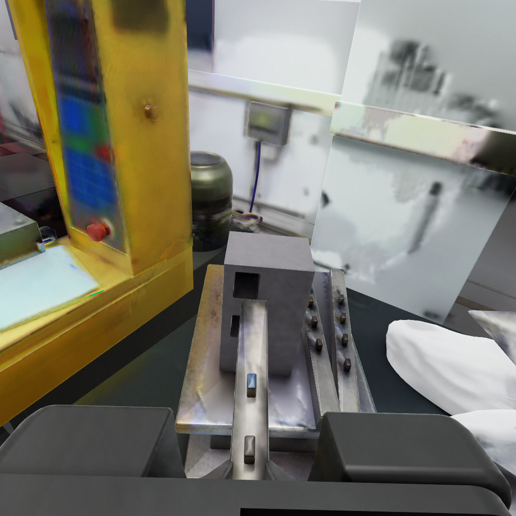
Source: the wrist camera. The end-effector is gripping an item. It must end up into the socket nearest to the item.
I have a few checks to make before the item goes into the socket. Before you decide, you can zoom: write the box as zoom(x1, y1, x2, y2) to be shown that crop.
zoom(190, 220, 400, 430)
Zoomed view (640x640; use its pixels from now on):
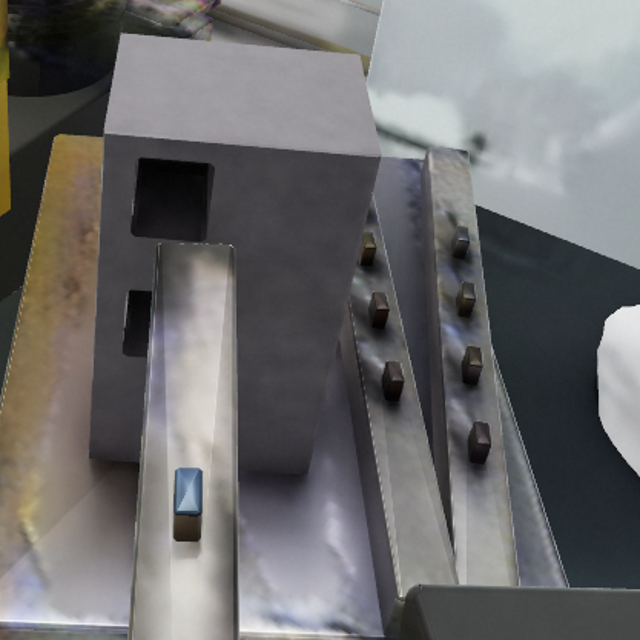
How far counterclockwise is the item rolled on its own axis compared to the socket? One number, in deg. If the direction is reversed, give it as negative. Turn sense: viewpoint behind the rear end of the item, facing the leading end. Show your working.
Across its leading end, its midline runs from (155, 274) to (233, 276)
Matched to the socket, that would run from (156, 272) to (233, 278)
So it's rolled about 4° counterclockwise
So: +4
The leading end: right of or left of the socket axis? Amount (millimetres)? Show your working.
Leading end at (194, 275), socket at (171, 201)
Gap along the axis ≈ 24.7 mm
Pushed straight in, it lands at (197, 201)
Its miss has a component of 25.6 px right
Scale that way ≈ 4.41 px/mm
Offset = 25.6 / 4.41 = 5.8 mm
So: right, 5.8 mm
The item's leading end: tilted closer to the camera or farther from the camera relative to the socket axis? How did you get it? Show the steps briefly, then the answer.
If it were straight, the item would be seen about 42° from end-on
It's seen about 48° from end-on
Its rear end leans 48 - 42 = 6° farther from the camera, so its leading end points closer to the camera
So: closer
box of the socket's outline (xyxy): [130, 157, 215, 242]
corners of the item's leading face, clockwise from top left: (155, 238), (235, 241), (231, 310), (156, 307)
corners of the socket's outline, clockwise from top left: (135, 157), (215, 163), (205, 242), (130, 236)
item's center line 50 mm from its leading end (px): (187, 499)
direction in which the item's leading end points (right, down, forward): [0.01, -0.63, 0.77]
